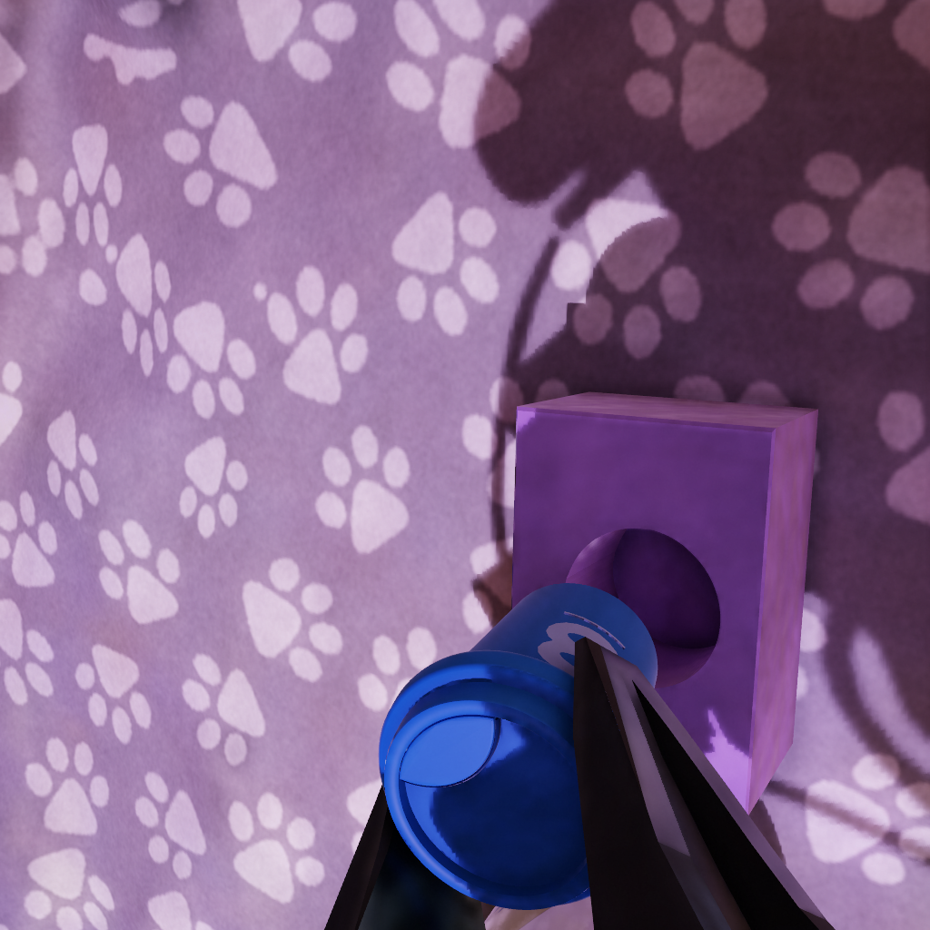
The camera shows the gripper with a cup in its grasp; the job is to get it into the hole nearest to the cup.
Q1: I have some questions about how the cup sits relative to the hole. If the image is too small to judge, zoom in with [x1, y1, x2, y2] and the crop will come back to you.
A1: [360, 420, 830, 890]
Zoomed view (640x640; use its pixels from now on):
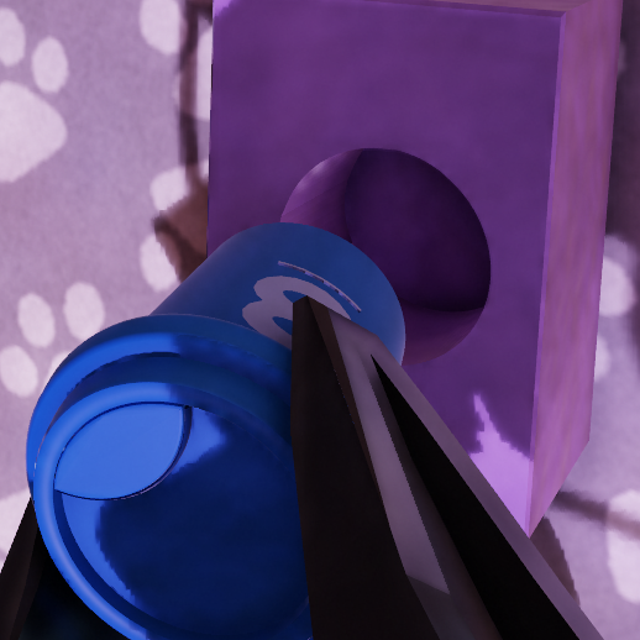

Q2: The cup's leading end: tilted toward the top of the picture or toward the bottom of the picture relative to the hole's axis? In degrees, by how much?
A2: 9° up

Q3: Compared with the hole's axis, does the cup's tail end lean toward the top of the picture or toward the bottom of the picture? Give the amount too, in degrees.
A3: 9° down

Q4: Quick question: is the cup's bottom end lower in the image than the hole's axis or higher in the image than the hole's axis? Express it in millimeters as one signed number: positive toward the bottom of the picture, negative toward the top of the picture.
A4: -1.2

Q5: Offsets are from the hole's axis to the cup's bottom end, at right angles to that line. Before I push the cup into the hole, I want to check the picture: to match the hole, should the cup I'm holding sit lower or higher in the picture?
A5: lower

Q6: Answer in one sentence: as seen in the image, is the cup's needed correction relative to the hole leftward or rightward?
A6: Its needed correction is leftward.

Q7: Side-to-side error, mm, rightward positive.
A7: 1.6 mm

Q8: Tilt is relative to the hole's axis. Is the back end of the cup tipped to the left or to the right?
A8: right

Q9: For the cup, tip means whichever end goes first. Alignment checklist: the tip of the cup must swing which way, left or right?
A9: right

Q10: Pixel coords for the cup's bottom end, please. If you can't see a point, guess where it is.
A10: (300, 316)

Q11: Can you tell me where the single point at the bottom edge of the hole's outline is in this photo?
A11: (376, 363)

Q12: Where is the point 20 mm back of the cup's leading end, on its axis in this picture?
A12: (254, 398)

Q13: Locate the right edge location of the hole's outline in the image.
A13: (491, 274)

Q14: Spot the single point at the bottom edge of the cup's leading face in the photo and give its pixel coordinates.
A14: (302, 411)

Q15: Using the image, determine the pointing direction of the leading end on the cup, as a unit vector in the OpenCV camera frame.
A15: [0.36, -0.30, 0.88]

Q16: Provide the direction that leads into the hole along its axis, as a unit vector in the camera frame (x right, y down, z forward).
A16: [0.50, -0.14, 0.85]

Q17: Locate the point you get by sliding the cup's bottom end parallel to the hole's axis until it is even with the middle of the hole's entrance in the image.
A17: (390, 250)

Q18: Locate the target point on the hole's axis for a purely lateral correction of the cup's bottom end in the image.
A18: (288, 323)

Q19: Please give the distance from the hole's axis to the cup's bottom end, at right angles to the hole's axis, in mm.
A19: 2.0
